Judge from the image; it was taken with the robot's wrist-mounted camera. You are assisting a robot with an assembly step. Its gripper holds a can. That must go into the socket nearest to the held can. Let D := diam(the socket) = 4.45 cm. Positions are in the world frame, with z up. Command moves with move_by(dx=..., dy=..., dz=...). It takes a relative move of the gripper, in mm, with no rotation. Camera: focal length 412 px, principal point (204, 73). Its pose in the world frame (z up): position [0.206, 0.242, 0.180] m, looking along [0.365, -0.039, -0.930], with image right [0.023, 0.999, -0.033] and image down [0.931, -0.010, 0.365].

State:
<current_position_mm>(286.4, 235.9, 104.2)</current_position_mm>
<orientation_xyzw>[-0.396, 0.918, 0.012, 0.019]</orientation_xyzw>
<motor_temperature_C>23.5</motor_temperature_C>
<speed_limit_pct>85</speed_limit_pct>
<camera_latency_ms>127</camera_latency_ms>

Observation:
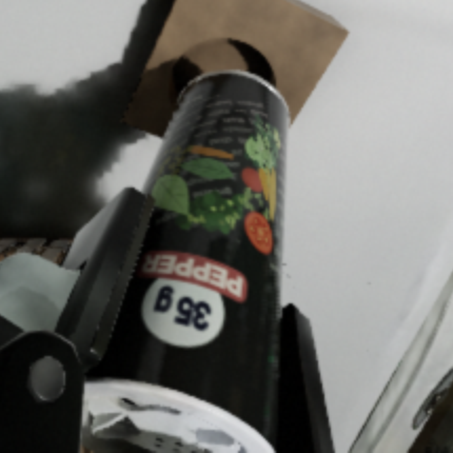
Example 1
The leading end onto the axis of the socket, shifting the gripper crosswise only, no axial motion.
move_by(dx=0.1, dy=-3.4, dz=0.0)
